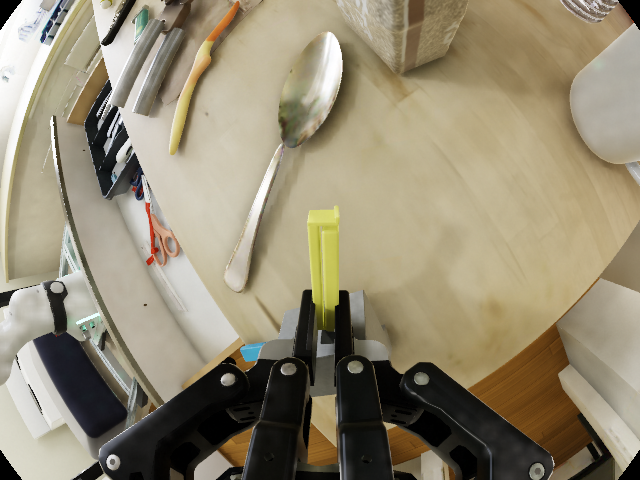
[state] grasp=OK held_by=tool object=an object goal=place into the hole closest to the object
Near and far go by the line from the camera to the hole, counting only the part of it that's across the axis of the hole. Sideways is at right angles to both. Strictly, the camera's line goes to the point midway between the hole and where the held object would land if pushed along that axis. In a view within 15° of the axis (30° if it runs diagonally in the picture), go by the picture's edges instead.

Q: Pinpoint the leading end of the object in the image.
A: x=326, y=323
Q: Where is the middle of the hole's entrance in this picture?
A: x=331, y=333
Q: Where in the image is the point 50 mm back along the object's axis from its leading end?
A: x=323, y=226
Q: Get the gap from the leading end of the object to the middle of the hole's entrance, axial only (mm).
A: 9.2 mm
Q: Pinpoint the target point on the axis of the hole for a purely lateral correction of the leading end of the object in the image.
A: x=323, y=321
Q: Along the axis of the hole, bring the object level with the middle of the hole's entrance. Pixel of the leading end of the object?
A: x=334, y=334
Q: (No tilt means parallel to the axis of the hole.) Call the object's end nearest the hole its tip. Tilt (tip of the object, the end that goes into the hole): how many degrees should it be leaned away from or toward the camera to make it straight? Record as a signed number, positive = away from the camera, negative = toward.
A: -10°
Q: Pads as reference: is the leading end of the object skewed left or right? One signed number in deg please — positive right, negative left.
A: 0
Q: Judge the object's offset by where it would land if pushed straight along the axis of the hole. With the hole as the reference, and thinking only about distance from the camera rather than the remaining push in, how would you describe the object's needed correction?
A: Further from the camera
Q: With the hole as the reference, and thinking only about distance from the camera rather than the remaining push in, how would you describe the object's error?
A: Closer to the camera than the target
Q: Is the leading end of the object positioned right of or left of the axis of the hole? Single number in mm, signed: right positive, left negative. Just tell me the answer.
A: 0.7
